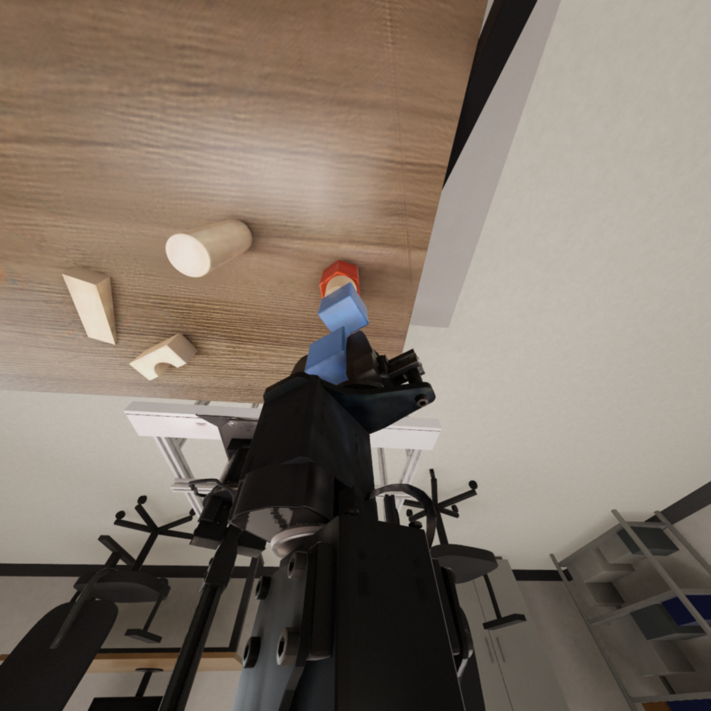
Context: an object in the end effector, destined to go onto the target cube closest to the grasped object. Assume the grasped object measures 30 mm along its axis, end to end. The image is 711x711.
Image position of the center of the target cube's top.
(343, 319)

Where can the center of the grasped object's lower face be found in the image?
(338, 349)

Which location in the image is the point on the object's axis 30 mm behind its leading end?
(336, 376)

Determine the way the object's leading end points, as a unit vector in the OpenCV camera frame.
[-0.02, -0.59, 0.81]

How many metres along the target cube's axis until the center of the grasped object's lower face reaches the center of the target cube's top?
0.0228 m

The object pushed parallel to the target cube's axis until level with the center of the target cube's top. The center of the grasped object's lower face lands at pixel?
(339, 333)

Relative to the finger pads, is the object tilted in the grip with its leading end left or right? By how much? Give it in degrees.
0 degrees

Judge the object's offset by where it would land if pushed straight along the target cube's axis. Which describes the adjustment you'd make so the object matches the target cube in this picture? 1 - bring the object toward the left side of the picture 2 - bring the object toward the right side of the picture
2

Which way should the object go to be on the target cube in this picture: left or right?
right

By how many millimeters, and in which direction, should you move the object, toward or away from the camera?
12.4 mm toward the camera

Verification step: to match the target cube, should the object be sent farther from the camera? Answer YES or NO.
NO
